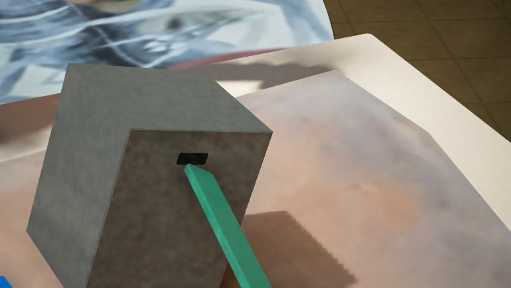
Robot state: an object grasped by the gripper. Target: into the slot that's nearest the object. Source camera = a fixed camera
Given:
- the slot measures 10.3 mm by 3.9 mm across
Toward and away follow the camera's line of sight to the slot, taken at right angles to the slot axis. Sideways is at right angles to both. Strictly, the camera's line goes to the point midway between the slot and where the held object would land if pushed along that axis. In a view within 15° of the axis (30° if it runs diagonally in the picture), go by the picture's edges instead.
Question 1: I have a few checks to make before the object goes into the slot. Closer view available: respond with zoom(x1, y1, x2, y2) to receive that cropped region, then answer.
zoom(150, 130, 260, 240)
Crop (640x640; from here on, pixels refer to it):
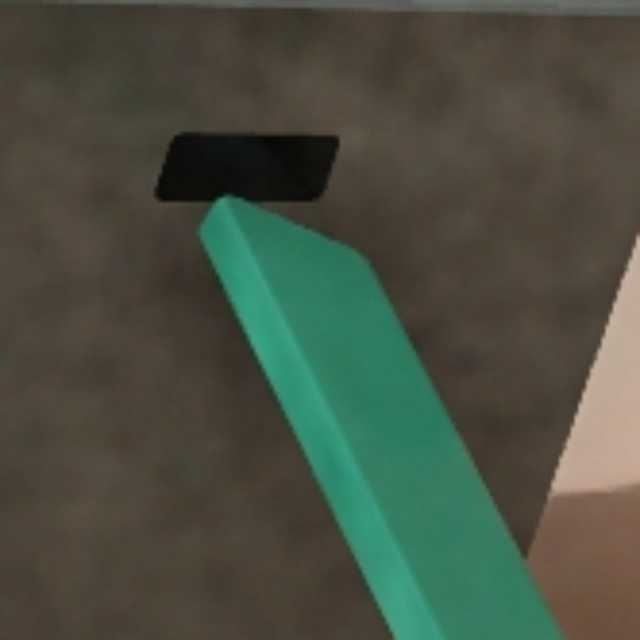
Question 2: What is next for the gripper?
Swing the object's back end 9.8° right and 10.4° away from the camera, pivoting on its leading end. Roll it 14.7° counterclockwise, as seen from its back end. Shift the object 1.3 mm right and 1.3 mm towards the camera. Then push it straight in.
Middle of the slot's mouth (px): (248,167)
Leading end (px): (278,237)
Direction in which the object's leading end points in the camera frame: [-0.31, -0.49, 0.82]
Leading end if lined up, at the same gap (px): (284,205)
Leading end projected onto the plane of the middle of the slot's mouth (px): (241,199)
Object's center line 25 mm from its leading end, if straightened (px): (536,504)
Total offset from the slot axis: 1.8 mm
